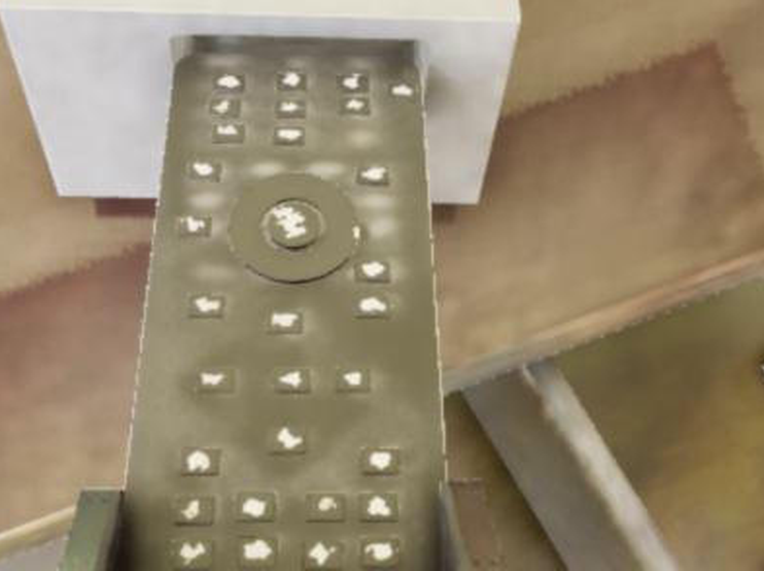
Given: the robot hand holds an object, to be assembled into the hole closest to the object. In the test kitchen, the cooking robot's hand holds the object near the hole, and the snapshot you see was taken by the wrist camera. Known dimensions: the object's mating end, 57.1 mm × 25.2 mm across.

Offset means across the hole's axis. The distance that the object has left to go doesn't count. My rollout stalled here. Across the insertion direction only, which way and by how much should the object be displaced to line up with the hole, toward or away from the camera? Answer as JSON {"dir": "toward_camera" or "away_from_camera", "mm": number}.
{"dir": "toward_camera", "mm": 1.9}

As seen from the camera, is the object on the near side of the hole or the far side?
far
